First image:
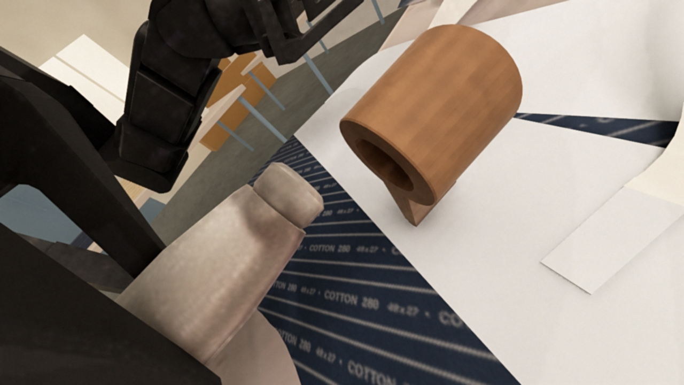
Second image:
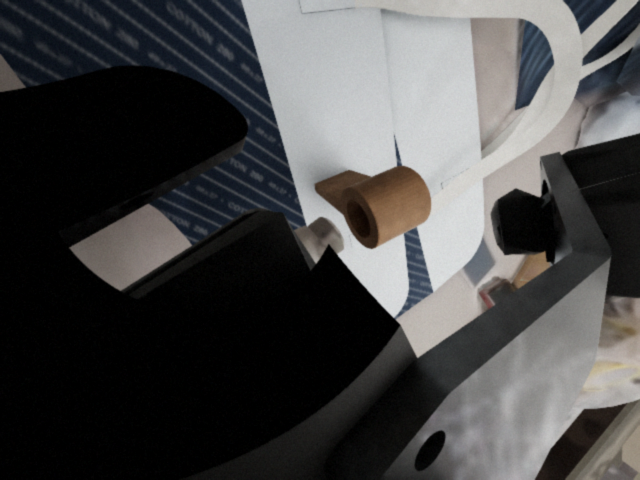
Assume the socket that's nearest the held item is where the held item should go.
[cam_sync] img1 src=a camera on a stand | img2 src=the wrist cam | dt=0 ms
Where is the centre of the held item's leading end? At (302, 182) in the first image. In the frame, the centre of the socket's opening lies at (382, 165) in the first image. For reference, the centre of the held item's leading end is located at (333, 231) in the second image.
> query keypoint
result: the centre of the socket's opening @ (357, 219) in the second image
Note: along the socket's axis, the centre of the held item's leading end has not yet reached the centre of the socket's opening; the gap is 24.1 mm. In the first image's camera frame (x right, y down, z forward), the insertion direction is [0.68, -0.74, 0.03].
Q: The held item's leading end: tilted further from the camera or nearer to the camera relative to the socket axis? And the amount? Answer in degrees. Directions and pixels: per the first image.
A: 10° further
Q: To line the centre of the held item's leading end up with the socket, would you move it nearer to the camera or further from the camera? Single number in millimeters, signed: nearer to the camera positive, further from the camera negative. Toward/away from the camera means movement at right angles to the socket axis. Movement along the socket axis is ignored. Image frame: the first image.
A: -5
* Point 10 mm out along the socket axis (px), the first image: (364, 185)
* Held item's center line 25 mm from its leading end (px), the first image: (248, 241)
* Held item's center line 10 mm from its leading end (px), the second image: (319, 241)
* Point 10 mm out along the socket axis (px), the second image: (345, 225)
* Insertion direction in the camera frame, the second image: [0.89, -0.42, 0.20]
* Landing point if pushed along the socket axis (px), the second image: (369, 215)
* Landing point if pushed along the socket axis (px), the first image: (350, 129)
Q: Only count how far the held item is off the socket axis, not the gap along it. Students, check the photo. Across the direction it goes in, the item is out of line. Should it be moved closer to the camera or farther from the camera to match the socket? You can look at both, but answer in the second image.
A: Farther
